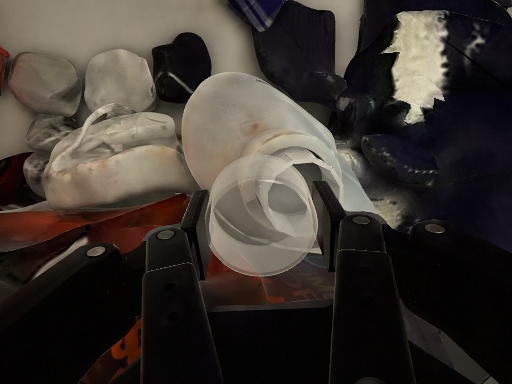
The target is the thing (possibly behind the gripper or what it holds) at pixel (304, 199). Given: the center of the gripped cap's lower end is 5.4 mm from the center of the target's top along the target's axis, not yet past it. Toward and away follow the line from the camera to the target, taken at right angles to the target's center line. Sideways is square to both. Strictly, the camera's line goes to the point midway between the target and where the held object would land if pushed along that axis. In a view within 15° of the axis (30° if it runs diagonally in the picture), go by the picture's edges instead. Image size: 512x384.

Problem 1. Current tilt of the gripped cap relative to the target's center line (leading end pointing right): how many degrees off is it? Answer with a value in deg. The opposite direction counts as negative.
7

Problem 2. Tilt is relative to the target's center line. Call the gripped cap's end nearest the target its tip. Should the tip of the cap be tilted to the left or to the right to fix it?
The tip should be tilted to the left.

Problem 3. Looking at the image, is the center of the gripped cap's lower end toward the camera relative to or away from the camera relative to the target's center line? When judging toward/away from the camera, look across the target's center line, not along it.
toward

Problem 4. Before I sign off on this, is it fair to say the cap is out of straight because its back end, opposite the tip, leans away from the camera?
Yes

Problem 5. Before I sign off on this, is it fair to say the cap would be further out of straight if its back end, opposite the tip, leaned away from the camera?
Yes
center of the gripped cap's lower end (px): (259, 203)
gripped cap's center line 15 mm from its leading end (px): (261, 217)
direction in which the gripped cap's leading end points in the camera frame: [-0.02, -0.37, 0.93]
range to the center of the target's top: 15.5 cm
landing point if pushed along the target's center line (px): (258, 199)
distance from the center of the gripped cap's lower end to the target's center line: 22.1 mm
